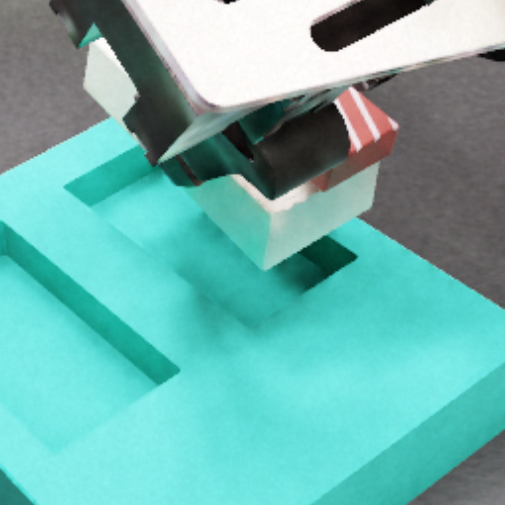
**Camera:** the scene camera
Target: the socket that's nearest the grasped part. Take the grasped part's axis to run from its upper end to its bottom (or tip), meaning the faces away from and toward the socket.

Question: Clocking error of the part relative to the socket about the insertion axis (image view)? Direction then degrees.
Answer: CW 2 deg
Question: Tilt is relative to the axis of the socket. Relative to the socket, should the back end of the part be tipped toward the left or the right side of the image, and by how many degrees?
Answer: Toward the left side, 9 degrees
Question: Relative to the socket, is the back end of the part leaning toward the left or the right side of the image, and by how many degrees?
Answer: Toward the right side, 9 degrees
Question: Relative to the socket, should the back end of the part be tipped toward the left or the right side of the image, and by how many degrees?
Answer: Toward the left side, 9 degrees
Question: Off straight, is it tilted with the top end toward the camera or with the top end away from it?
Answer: Top toward
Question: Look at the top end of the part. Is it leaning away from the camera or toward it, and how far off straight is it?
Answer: Toward the camera, 10 degrees
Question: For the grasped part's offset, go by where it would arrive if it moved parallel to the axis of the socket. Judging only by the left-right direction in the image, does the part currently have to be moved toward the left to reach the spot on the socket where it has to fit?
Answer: Yes
